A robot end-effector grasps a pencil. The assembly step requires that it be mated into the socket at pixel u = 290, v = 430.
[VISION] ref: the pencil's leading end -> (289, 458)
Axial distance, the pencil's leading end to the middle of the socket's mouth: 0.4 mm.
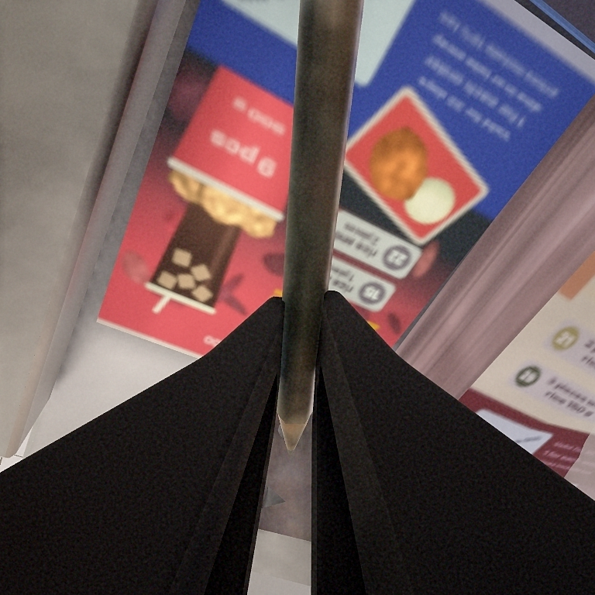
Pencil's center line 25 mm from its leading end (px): (297, 380)
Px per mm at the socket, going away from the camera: 3.2
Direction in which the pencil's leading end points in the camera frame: [-0.07, 0.84, 0.53]
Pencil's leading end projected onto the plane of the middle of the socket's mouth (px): (289, 459)

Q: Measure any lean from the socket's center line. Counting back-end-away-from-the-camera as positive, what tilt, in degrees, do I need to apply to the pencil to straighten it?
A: -2 degrees

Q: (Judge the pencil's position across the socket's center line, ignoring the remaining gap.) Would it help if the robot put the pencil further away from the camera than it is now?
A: Yes

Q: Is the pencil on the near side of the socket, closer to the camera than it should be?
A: Yes
